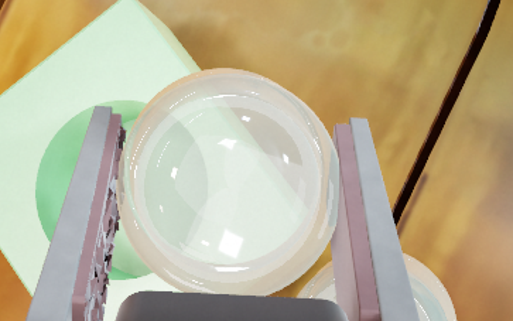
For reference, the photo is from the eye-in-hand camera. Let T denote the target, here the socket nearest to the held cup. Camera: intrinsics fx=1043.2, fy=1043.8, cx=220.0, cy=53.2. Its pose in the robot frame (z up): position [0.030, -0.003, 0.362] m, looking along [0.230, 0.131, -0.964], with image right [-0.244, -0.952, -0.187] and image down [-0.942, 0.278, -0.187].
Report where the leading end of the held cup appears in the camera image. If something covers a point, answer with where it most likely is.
[223, 168]
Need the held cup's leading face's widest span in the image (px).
202 px
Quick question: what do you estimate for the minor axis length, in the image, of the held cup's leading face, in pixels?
199 px
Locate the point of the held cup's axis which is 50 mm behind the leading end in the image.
[227, 182]
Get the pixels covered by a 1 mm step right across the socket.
3.4
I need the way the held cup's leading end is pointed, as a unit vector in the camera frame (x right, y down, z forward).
[-0.01, 0.06, 1.00]
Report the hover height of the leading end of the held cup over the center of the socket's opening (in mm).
36.0 mm
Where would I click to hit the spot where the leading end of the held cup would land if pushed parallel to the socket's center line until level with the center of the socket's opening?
[247, 179]
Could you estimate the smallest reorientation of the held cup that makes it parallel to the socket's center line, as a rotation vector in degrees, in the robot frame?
[-9, 10, 0]
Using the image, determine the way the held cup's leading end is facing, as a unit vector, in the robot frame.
[0.18, 0.16, -0.97]
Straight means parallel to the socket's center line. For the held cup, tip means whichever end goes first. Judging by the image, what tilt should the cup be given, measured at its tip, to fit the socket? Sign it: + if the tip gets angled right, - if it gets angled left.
11°
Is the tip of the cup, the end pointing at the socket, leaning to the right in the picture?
No
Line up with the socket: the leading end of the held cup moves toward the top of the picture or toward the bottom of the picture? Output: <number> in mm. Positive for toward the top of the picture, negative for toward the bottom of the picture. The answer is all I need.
-2.2
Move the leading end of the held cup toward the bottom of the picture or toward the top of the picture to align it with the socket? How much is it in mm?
Down, 2.2 mm
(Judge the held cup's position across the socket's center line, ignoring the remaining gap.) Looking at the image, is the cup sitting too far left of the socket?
No
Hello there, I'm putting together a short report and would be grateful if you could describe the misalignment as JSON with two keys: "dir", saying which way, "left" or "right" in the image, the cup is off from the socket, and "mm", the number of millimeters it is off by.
{"dir": "right", "mm": 36.7}
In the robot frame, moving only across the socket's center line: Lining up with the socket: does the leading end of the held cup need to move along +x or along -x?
+x
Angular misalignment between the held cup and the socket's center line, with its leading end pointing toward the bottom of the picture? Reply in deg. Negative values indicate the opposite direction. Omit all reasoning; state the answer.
-8
